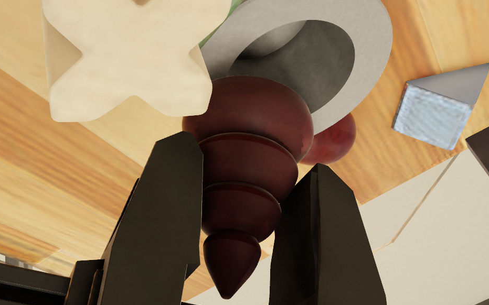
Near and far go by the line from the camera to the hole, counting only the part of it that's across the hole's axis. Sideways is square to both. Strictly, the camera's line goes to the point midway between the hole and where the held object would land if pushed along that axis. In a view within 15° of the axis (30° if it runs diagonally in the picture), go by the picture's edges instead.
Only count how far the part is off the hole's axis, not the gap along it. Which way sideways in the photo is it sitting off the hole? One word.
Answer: left

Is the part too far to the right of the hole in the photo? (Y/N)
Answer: N

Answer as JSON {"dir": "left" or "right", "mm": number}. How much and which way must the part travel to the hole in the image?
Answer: {"dir": "right", "mm": 13.4}

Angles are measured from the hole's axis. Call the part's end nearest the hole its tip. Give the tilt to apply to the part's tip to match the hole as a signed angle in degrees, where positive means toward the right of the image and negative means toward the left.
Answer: -24°

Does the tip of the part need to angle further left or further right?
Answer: Further left

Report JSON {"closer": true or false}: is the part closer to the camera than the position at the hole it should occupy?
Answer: {"closer": true}

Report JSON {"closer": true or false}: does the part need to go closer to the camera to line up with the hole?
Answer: {"closer": false}
